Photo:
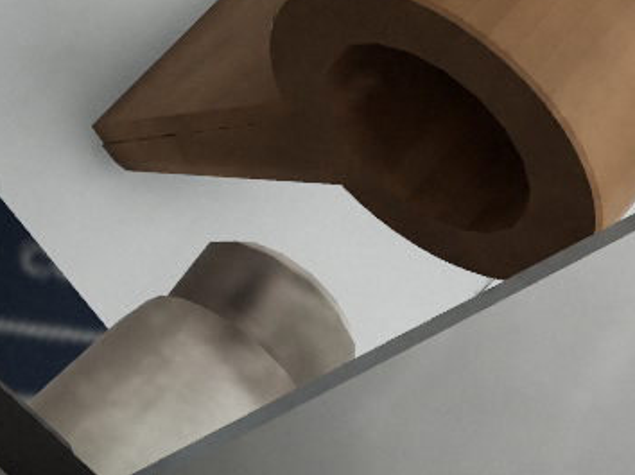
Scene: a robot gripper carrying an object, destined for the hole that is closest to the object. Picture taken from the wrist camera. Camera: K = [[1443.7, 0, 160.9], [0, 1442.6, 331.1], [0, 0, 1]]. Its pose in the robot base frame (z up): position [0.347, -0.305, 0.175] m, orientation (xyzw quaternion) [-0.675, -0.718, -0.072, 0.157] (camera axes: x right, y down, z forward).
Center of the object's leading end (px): [286, 298]
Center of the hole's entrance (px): [422, 141]
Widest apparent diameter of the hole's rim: 248 px
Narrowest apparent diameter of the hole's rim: 126 px
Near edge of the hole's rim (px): [469, 89]
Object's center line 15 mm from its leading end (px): [210, 389]
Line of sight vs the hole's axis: 60°
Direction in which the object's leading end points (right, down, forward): [0.61, -0.71, 0.36]
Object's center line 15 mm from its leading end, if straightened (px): [205, 388]

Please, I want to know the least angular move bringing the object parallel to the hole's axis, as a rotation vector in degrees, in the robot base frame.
[2, 3, -1]

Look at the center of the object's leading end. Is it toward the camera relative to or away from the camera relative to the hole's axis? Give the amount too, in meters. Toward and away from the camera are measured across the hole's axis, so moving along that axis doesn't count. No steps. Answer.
0.015 m away

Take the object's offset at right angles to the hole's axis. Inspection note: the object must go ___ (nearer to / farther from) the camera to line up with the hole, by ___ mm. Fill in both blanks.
Nearer to, 15 mm

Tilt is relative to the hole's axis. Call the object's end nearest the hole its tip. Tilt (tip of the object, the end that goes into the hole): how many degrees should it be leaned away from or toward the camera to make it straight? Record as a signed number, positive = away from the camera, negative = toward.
-3°

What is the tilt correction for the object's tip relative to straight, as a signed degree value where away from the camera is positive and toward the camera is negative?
-3°

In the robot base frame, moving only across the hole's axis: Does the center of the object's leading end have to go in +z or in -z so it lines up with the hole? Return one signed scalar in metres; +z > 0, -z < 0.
0.015

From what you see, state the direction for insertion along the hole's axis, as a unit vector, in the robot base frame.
[-0.76, 0.65, 0.00]

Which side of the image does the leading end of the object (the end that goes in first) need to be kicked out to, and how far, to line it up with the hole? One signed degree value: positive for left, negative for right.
-2°

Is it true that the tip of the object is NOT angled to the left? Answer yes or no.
no
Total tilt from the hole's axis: 4°
